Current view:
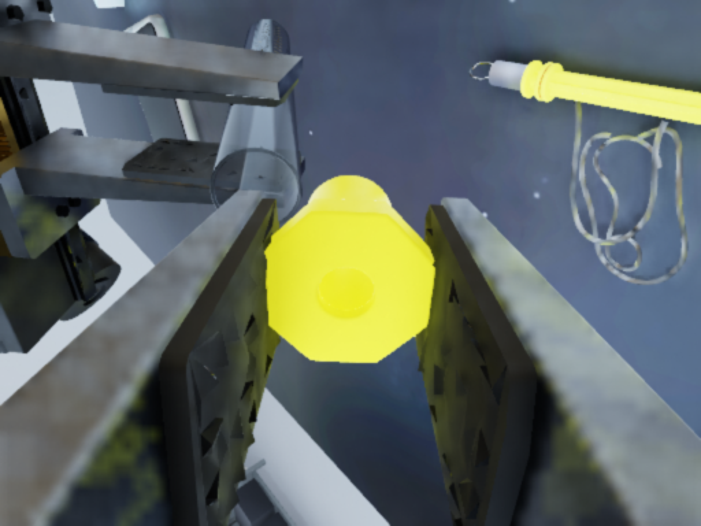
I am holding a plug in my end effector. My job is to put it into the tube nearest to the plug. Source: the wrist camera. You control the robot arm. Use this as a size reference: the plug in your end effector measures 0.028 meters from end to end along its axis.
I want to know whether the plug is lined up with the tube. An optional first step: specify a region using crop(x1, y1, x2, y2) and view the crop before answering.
crop(30, 20, 460, 450)
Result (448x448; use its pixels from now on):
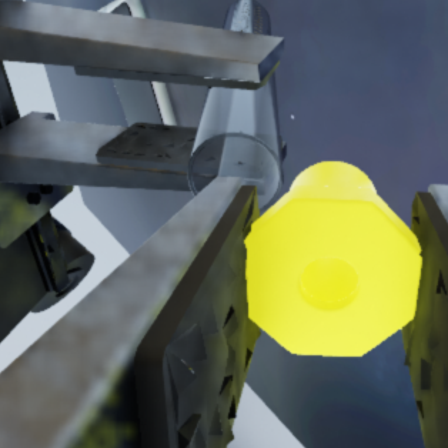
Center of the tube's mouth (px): (236, 178)
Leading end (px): (332, 204)
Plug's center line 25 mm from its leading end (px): (329, 271)
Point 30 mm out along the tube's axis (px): (229, 268)
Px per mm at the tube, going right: 5.1
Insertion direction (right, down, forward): [-0.12, -0.57, 0.81]
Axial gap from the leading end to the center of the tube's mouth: 14.6 mm
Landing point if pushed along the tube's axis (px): (324, 167)
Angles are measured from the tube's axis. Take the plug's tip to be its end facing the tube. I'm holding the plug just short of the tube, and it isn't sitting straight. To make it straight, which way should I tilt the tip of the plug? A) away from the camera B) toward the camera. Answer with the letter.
B
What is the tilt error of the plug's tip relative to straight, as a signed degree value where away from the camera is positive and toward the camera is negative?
+9°
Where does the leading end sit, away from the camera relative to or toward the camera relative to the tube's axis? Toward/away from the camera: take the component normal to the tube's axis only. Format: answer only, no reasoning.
Toward
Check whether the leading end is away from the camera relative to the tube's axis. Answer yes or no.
No
